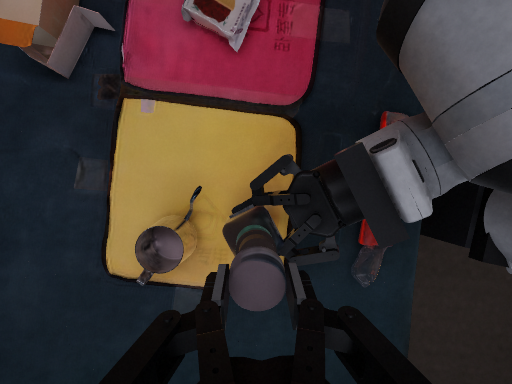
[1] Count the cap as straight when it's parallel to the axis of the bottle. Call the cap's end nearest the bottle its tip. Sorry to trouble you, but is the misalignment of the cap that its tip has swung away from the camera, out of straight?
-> No
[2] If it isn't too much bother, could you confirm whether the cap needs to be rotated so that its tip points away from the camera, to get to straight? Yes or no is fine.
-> Yes
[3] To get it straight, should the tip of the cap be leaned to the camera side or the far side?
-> Lean it 11.2° to the far side.
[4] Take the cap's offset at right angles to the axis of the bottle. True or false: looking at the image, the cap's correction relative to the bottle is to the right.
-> True
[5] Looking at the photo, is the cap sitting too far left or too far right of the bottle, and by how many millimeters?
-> Too far left, 1.7 mm
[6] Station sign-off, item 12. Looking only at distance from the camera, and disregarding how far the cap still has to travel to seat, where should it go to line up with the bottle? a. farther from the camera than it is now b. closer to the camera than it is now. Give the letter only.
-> b
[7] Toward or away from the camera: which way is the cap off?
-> Away from the camera
